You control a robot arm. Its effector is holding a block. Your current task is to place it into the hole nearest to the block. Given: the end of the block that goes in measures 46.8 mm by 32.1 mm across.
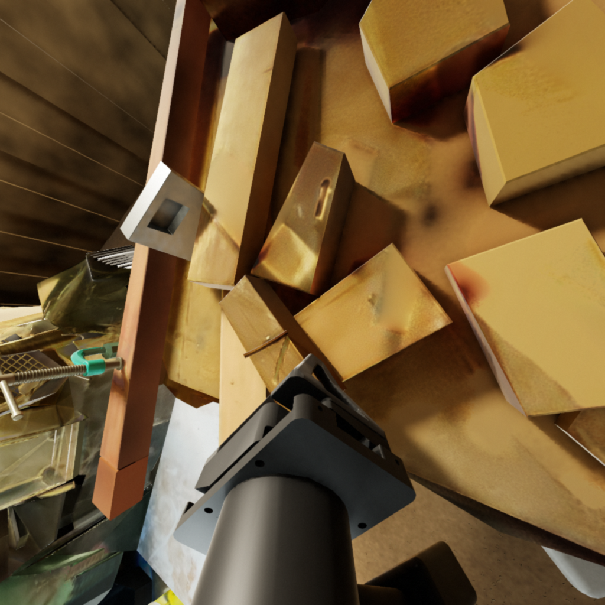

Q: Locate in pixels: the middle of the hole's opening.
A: (169, 217)
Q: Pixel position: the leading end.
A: (242, 291)
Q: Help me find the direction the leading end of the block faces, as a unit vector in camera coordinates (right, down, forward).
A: [-0.55, -0.72, 0.42]
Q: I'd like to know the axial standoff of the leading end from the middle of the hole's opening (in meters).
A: 0.1522 m
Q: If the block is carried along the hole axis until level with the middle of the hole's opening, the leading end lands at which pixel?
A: (178, 219)
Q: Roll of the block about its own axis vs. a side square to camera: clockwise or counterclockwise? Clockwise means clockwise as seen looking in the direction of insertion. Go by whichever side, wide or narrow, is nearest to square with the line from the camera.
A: Counterclockwise
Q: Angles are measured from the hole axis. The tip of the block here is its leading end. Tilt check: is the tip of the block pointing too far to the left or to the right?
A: right
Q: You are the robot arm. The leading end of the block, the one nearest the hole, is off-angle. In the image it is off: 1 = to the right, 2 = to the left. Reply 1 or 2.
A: 1
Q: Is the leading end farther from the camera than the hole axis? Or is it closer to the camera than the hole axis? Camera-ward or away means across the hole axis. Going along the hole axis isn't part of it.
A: Farther
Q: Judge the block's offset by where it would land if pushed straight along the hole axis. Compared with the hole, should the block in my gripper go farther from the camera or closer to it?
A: It should go closer to the camera.
